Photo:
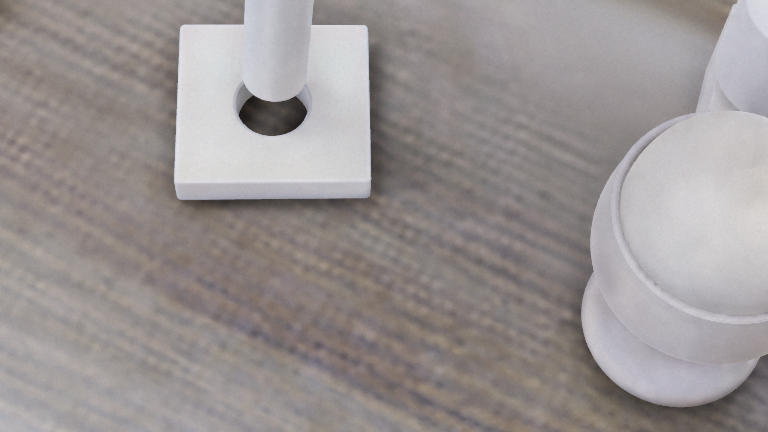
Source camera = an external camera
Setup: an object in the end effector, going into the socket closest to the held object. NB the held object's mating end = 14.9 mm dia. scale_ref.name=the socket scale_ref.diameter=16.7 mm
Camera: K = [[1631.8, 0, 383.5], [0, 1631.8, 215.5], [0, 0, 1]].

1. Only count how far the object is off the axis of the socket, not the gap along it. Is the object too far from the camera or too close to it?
Too far from the camera, by 2.0 mm.

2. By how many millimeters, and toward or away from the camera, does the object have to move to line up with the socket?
2.0 mm toward the camera.

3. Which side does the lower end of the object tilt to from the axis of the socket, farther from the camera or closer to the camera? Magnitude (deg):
4° closer

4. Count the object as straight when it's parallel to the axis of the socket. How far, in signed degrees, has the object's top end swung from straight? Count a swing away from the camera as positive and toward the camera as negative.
+4°

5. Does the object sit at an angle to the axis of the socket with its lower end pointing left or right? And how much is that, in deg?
3° left

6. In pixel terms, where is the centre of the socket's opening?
[272, 102]

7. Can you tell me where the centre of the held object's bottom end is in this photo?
[274, 75]

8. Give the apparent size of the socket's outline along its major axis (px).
73

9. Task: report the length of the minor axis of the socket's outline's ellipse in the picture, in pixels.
63

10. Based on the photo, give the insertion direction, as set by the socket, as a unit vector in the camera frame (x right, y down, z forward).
[-0.04, 0.43, 0.90]

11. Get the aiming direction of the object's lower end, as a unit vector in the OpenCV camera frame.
[-0.08, 0.50, 0.86]

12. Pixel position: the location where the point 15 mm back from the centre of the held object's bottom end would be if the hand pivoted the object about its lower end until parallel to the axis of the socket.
[273, 41]

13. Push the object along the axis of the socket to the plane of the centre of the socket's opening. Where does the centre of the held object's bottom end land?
[275, 95]
